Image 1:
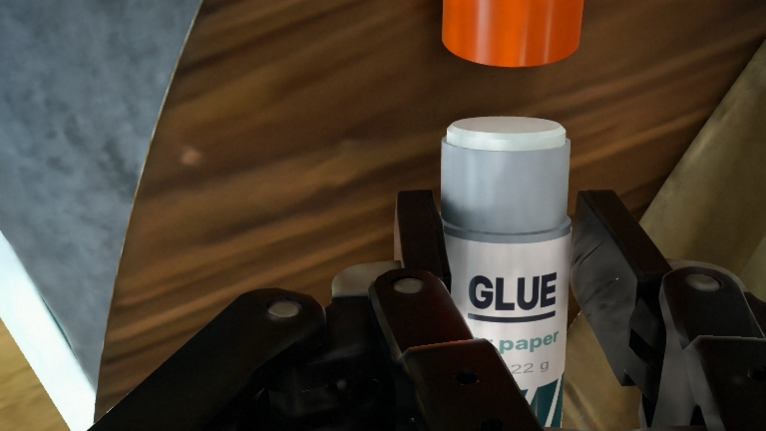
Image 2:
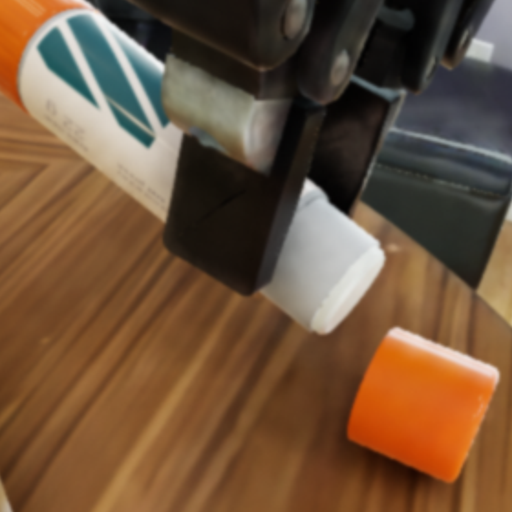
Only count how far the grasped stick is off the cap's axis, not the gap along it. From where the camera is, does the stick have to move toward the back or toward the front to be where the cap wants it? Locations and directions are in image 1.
back

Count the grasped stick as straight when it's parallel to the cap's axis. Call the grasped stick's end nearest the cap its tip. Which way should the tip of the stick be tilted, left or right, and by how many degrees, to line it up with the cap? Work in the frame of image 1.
Right, 2 degrees

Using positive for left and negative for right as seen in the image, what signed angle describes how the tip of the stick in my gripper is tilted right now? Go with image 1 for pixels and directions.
2°

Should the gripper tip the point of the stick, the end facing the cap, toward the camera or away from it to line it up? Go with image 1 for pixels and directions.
Toward the camera

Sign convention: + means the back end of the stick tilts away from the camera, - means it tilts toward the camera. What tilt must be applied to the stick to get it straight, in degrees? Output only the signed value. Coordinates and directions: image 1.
+18
